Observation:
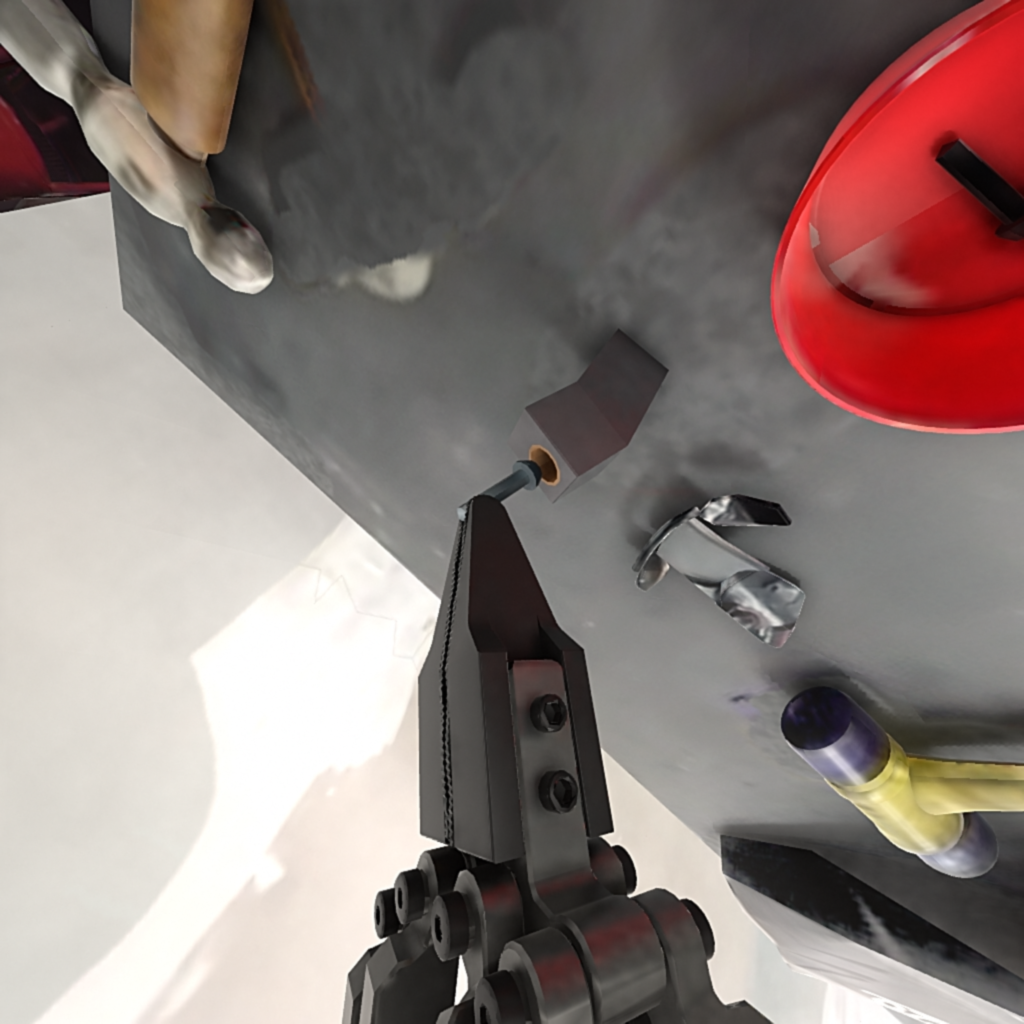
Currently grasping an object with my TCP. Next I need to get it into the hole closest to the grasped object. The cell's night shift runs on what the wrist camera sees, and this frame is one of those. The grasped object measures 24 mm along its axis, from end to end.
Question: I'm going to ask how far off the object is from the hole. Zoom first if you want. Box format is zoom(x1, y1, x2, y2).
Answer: zoom(430, 380, 610, 560)
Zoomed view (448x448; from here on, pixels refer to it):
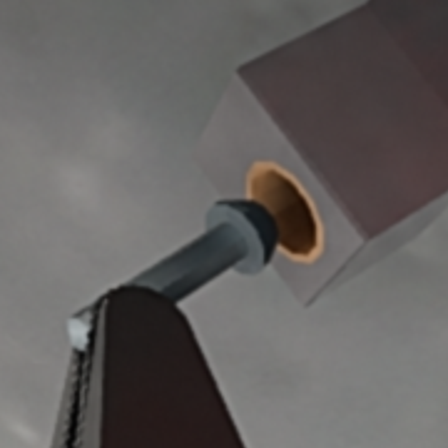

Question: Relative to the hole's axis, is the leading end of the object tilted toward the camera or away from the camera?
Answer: Away

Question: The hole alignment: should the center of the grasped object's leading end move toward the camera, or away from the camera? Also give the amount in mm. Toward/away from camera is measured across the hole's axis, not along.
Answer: Away, 5.3 mm

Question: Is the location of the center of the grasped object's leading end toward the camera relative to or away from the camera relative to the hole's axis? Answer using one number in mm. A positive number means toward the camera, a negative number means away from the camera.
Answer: 5.3

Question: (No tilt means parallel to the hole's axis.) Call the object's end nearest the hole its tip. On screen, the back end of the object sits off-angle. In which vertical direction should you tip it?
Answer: Up

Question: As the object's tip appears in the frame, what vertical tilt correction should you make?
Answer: Tip tilted down

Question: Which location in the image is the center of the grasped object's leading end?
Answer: [261, 222]

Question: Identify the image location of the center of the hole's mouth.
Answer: [283, 212]

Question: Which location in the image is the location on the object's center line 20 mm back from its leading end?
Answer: [104, 324]

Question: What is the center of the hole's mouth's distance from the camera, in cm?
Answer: 11.5 cm

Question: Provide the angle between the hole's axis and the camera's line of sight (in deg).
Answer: 58°

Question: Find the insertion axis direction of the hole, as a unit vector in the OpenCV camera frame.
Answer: [0.77, -0.47, 0.43]

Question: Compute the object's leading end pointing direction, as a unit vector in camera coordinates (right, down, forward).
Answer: [0.69, -0.48, 0.54]

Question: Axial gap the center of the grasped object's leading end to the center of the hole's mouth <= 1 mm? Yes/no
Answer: No

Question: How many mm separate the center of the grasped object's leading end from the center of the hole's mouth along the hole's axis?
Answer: 6.0 mm

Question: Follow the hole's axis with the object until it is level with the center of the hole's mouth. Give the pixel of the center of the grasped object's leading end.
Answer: [307, 195]
